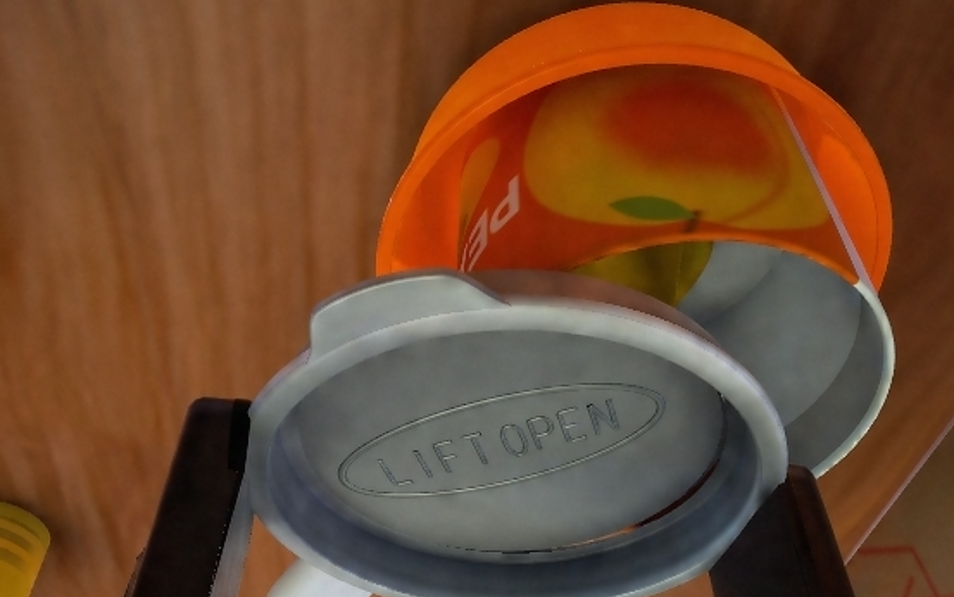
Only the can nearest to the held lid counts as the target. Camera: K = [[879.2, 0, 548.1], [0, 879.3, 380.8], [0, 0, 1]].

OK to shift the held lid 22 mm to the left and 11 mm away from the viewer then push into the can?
No. That move goes the wrong way. Swing the held lid's rear end 3° toward the viewer, pivoting on its leading end. Shift the held lid 22 mm to the right and 11 mm away from the viewer. Then guide it straight in.
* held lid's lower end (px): [514, 437]
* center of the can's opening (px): [672, 407]
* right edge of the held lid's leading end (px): [748, 414]
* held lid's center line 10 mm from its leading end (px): [515, 503]
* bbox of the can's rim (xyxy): [461, 240, 887, 528]
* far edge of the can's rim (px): [675, 526]
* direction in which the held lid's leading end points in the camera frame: [-0.04, -0.76, 0.65]
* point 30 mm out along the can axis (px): [708, 587]
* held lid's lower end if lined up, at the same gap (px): [684, 469]
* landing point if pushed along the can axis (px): [512, 374]
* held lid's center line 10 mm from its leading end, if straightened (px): [516, 500]
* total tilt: 4°
